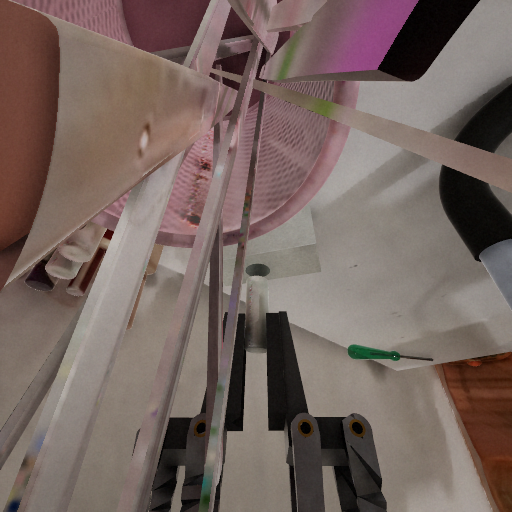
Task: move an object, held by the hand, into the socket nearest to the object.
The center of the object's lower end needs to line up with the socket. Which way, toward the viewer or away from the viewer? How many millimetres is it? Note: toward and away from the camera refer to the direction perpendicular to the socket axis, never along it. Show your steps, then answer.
Leading end at [257, 279], socket at [257, 270]
Gap along the axis ≈ 7.5 mm
Pushed straight in, it lands at [257, 270]
Its miss has a component of 0.1 px toward the viewer
Scale that way ≈ 0.81 px/mm
Offset = 0.1 / 0.81 = 0.1 mm
So: away, 0.1 mm
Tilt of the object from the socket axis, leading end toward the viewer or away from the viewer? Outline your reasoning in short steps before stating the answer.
Leading end at [257, 279]
30 mm back along its center line: [256, 321]
If it were straight, that would be at [256, 320]
The difference has a component of 0.9 px away from the viewer
At about 0.67 px/mm, that's 0.9 / 0.67 = 1.3 mm
Its rear end leans asin(1.3 / 30) = 2° that way, so its leading end points toward the viewer
So: toward
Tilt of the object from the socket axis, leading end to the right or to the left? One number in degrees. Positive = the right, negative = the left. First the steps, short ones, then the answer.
Leading end at [257, 279]
30 mm back along its center line: [256, 321]
If it were straight, that would be at [256, 320]
The difference has a component of 0.4 px to the left
At about 1.62 px/mm, that's 0.4 / 1.62 = 0.2 mm
Its rear end leans asin(0.2 / 30) = 0° that way
So: 0
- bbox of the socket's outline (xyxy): [245, 263, 269, 277]
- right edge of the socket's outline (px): [270, 270]
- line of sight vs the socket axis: 55°
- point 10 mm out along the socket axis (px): [257, 282]
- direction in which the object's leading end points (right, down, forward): [0.02, -0.81, 0.58]
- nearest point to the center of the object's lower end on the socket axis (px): [257, 279]
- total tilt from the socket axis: 3°
